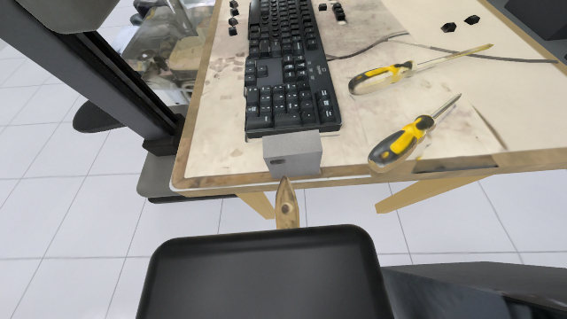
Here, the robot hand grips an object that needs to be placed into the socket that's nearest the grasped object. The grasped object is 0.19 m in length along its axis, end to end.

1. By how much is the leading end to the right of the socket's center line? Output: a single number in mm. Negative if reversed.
5
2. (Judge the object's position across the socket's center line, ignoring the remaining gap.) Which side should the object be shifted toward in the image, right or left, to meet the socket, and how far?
Left, 5 mm
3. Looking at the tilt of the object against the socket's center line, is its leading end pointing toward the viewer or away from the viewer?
Toward
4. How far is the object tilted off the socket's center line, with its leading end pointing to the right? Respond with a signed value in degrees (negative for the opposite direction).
0
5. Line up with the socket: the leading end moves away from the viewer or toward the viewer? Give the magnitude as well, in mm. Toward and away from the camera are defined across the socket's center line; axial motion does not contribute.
Can't tell exactly from this view: somewhere between 12 mm toward and 2 mm toward. A closer look or another angle would help.
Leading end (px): (284, 175)
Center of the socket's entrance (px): (278, 161)
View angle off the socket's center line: 64°
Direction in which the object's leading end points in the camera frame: [-0.07, -0.92, 0.38]
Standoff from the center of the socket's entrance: 12 mm
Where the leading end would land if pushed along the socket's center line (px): (283, 165)
